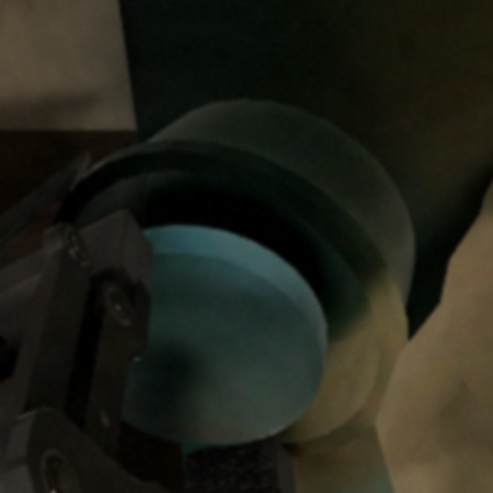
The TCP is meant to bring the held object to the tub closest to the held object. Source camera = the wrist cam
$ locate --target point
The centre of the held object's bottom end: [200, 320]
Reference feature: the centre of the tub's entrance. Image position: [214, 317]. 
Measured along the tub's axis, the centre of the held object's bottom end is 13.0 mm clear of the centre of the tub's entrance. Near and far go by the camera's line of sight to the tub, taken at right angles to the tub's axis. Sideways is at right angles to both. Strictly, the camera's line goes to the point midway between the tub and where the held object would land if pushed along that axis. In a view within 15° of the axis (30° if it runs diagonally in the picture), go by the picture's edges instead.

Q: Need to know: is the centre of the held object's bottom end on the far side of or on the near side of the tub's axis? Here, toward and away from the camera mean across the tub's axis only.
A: Near side

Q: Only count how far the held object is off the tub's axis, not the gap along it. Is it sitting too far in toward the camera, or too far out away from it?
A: Too far in toward the camera

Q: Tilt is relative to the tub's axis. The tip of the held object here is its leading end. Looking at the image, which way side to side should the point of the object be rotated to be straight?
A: Right

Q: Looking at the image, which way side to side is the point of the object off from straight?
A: Left

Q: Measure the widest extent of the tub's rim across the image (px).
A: 342

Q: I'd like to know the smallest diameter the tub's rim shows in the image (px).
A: 236

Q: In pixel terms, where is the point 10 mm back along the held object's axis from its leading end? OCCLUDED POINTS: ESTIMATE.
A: [189, 360]

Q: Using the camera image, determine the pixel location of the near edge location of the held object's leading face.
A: [253, 235]

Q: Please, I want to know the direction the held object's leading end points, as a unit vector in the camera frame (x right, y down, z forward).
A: [0.20, -0.65, 0.73]

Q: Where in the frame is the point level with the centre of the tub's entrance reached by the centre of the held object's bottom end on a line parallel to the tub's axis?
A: [229, 276]

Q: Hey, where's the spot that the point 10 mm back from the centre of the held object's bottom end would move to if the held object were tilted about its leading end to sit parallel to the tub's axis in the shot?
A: [176, 356]
